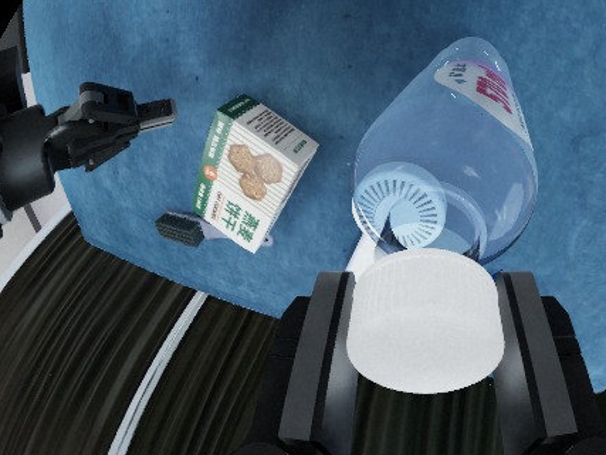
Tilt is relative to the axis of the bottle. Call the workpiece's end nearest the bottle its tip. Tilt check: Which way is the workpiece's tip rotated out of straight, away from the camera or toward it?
The tip is rotated 3° away from the camera.

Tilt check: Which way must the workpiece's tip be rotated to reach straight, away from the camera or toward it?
The tip must be rotated 3° toward the camera.

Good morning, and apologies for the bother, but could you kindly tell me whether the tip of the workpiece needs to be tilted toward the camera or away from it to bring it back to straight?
Toward

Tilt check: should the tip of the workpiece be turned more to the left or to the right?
right

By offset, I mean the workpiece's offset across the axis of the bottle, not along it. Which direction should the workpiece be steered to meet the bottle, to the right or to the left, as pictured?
It should be steered to the left.

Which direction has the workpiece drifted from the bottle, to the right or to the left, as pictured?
It has drifted to the right.
